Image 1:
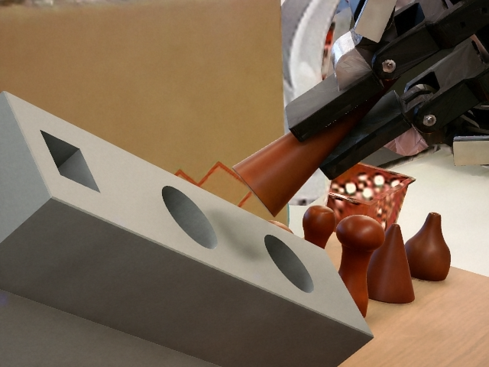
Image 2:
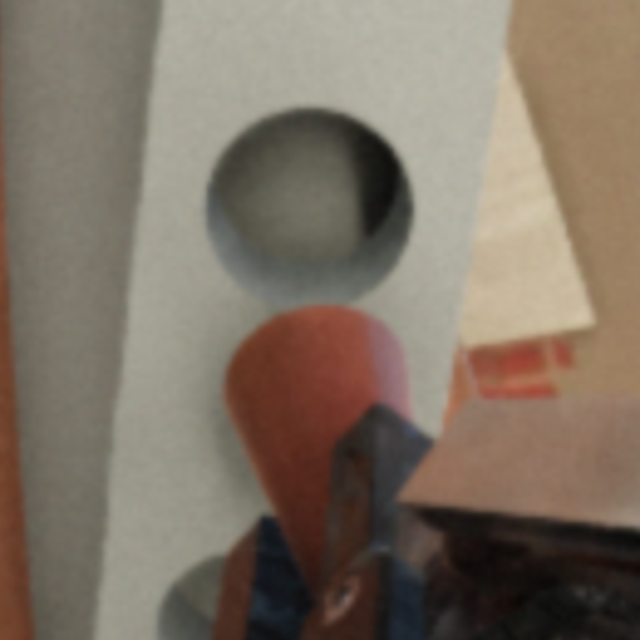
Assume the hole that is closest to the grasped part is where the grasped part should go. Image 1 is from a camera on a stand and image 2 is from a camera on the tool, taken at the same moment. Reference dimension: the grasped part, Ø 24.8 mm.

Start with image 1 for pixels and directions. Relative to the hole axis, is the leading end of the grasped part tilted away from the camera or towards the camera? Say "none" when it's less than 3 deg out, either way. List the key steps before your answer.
If it were straight, the grasped part would be seen about 73° from end-on
It's seen about 91° from end-on
Its rear end leans 91 - 73 = 18° away from the camera, so its leading end points towards the camera
Answer: Towards

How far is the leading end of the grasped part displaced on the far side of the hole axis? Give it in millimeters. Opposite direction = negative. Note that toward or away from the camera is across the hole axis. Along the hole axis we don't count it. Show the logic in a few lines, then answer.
Image 1: leading end at (252, 192), hole at (189, 217)
Image 2: leading end at (316, 383), hole at (309, 211)
Let g be the gap along the axis, d the offset away from image 1's camera, and s the offset downward in image 1
s ≈ 8.2 mm
In image 1 it looks 24.0 mm out along the axis: 0.94 g + 0.33 d = 24.0
In image 2 it looks 22.7 mm out along the axis: 0.21 g + 0.89 d + 0.4 s = 22.7
Solving: g = 19.5 mm, d = 17.2 mm
Answer: 17.2
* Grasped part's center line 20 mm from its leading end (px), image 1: (293, 158)
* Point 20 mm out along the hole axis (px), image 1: (229, 183)
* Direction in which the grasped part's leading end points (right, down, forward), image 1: [-0.77, 0.64, -0.02]
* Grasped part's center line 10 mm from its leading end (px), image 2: (329, 428)
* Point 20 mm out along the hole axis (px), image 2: (311, 244)
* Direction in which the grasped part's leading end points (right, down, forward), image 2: [-0.15, -0.47, 0.87]
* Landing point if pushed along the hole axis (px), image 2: (314, 339)
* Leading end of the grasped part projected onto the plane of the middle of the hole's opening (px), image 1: (215, 224)

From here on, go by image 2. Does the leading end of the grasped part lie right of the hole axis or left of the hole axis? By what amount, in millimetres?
0.8 mm right

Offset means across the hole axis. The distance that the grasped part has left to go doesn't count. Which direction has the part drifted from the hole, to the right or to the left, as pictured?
It has drifted to the right.

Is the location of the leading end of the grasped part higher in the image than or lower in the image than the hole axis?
Lower

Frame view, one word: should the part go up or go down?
up
